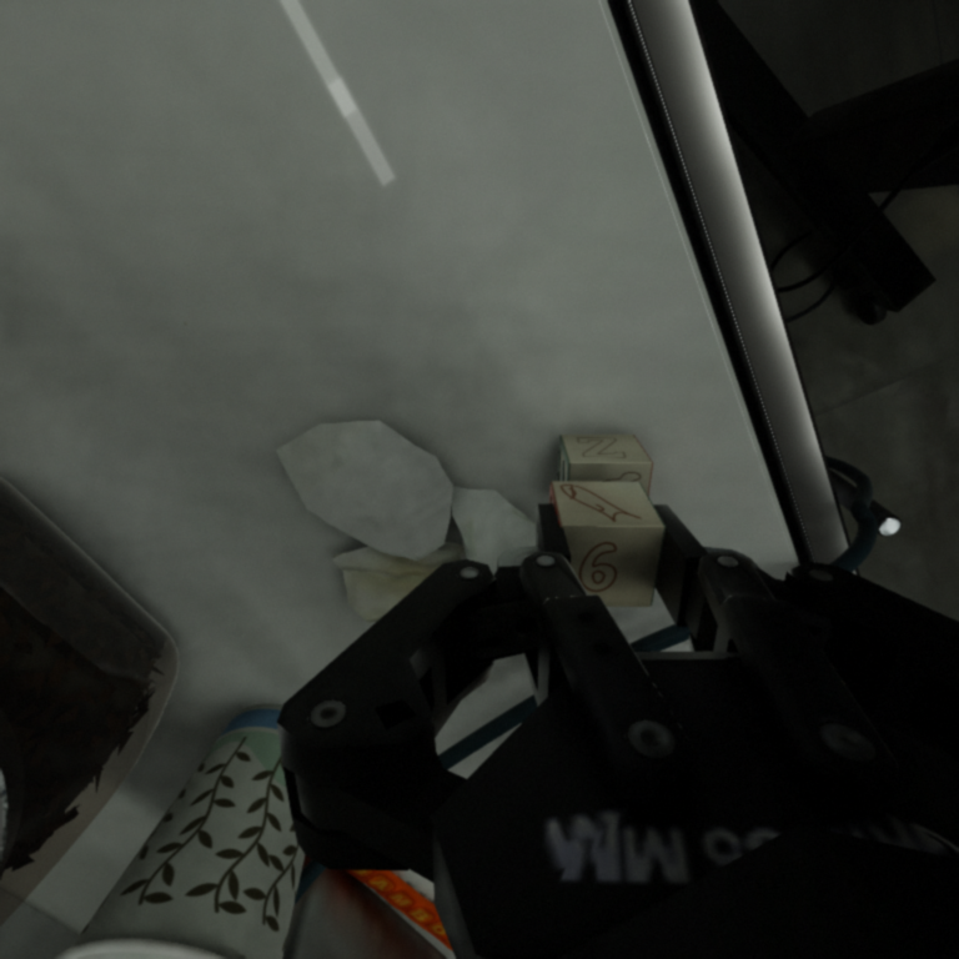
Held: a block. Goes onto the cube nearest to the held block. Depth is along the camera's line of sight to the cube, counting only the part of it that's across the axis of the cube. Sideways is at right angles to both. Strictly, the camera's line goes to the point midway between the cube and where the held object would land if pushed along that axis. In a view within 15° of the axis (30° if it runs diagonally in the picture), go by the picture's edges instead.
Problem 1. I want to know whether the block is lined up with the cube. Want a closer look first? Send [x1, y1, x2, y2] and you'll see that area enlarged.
[440, 360, 690, 610]
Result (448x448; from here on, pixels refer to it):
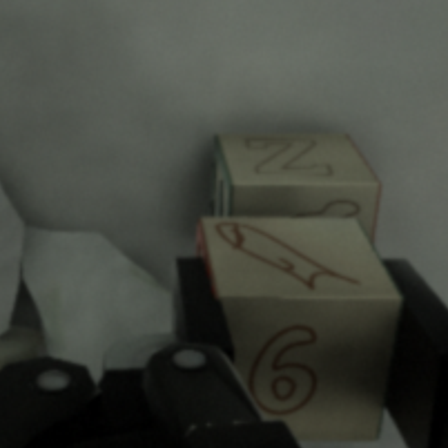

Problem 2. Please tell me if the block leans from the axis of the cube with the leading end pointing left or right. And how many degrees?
0°

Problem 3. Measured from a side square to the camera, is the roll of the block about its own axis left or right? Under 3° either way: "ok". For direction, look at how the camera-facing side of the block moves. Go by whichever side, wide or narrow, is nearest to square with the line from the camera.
right
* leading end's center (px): (270, 283)
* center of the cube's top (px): (299, 248)
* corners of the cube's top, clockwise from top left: (229, 183), (383, 183), (364, 310), (221, 309)
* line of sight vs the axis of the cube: 30°
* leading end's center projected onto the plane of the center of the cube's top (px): (261, 254)
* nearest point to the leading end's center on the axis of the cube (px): (311, 277)
